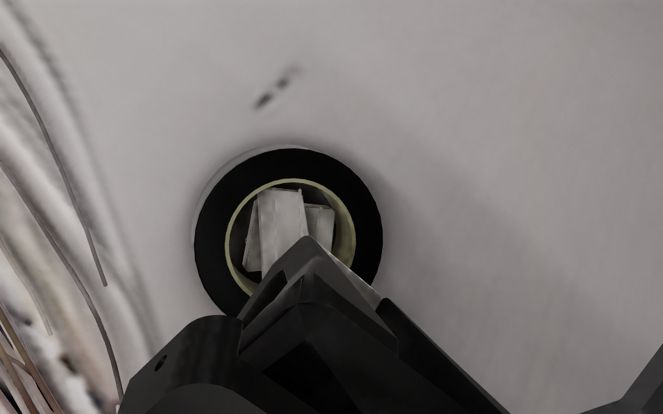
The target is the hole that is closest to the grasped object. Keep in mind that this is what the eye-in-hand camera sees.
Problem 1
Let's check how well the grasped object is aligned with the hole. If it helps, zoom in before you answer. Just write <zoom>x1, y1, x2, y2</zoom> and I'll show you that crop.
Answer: <zoom>160, 110, 460, 410</zoom>
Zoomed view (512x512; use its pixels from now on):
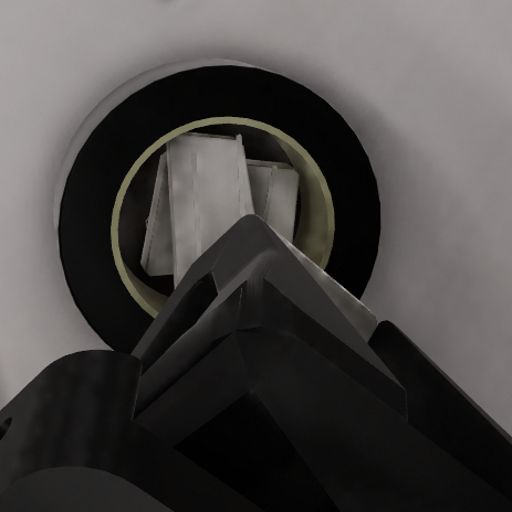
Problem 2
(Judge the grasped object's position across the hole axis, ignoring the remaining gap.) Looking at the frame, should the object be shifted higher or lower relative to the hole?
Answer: Higher
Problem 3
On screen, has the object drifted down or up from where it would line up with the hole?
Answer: Down
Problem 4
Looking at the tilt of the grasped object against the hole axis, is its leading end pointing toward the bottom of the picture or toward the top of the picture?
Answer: Up
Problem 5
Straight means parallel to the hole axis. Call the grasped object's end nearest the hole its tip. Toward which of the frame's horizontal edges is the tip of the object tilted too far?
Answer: Toward the top edge
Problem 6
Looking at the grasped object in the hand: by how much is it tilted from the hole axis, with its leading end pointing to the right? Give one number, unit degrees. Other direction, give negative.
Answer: -2
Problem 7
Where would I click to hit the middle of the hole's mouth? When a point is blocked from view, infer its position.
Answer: [225, 229]
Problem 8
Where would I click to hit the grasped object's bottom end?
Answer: [278, 312]
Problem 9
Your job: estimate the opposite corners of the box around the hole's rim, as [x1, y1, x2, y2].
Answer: [118, 123, 328, 331]
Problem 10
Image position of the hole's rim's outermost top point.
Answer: [224, 122]
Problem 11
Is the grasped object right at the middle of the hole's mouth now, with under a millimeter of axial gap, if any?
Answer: No
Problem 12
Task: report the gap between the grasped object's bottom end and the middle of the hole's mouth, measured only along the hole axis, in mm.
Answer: 17.0
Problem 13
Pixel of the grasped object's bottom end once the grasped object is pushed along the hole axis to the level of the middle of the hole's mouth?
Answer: [257, 287]
